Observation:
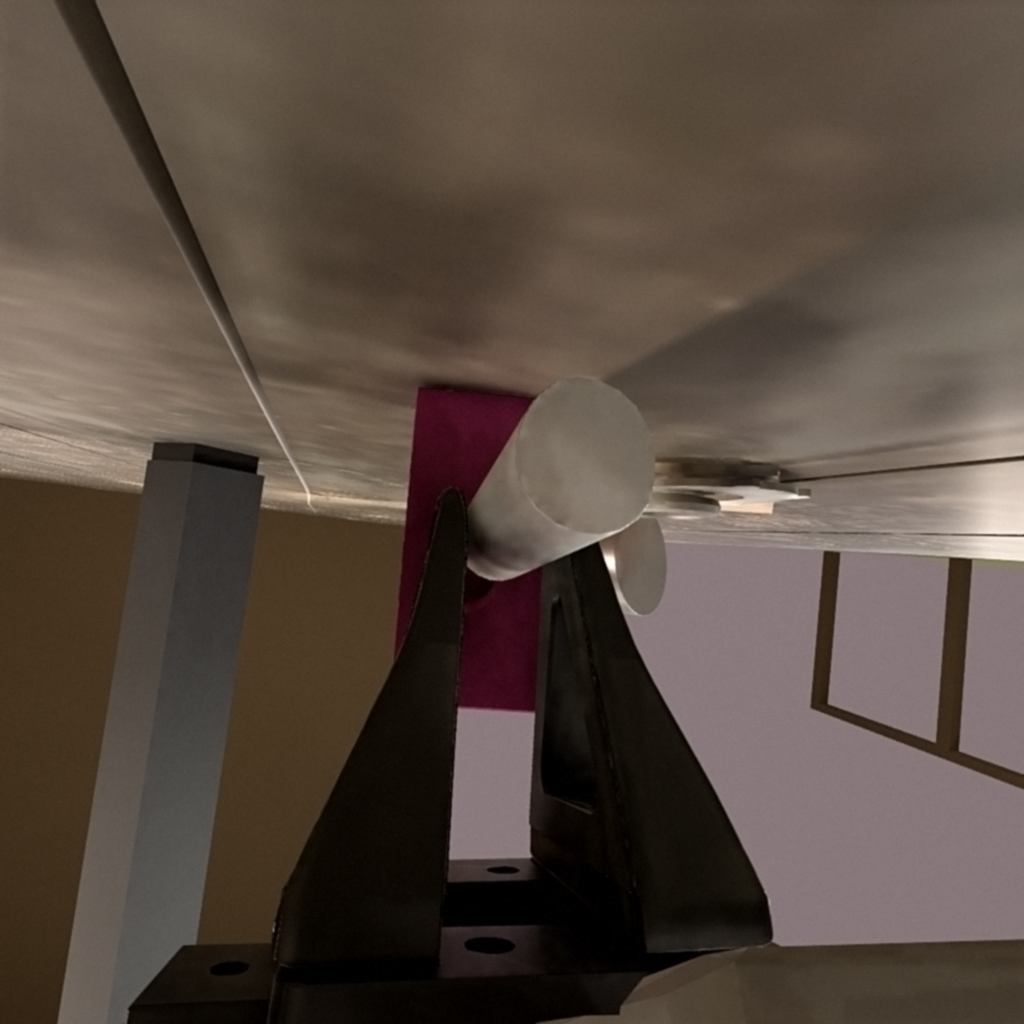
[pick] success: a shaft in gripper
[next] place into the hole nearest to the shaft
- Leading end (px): (496, 538)
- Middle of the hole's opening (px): (461, 572)
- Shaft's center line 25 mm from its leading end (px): (522, 517)
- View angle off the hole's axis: 3°
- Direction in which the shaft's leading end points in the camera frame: [-0.23, 0.20, 0.95]
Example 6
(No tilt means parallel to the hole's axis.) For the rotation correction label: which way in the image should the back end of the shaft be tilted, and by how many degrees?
Left, 10°
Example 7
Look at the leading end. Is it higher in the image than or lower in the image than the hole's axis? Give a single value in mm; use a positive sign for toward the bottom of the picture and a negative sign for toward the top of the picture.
-8.8
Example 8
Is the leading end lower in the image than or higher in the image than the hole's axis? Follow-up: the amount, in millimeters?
8.8 mm higher
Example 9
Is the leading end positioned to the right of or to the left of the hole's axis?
Right
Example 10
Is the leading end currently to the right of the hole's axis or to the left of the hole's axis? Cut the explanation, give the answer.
Right
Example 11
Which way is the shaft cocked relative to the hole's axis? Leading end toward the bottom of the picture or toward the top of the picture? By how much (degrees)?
9° down
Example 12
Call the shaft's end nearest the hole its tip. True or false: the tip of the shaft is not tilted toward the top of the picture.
True
